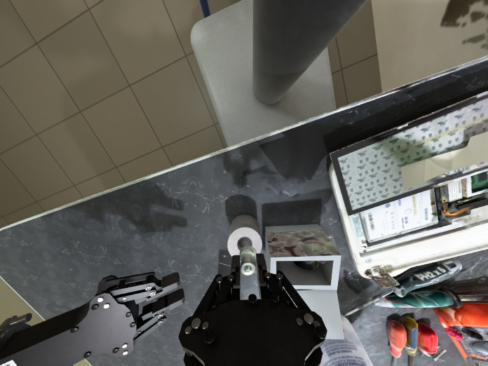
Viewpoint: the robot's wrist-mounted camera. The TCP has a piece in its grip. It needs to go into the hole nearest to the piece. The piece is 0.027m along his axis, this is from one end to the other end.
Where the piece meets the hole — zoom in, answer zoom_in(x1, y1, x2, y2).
zoom_in(190, 210, 290, 310)
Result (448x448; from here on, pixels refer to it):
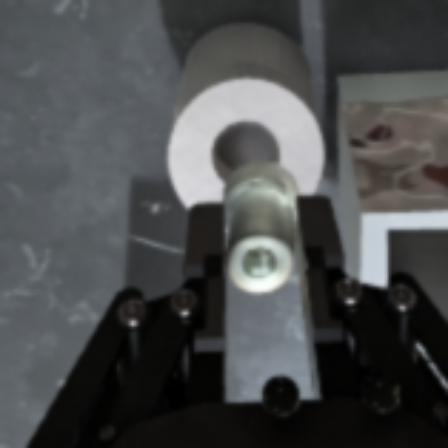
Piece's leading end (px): [261, 194]
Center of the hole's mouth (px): [246, 156]
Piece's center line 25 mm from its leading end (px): [268, 264]
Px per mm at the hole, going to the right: 3.2
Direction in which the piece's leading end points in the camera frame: [-0.04, -0.21, 0.98]
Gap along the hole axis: 36 mm
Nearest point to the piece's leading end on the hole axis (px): [253, 206]
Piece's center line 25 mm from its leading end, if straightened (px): [269, 241]
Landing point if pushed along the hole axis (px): [253, 145]
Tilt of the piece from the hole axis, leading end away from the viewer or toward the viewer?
Toward
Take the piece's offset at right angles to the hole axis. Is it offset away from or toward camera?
Toward
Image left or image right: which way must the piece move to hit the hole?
Image left
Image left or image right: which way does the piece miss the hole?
Image right
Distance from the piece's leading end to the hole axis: 4 mm
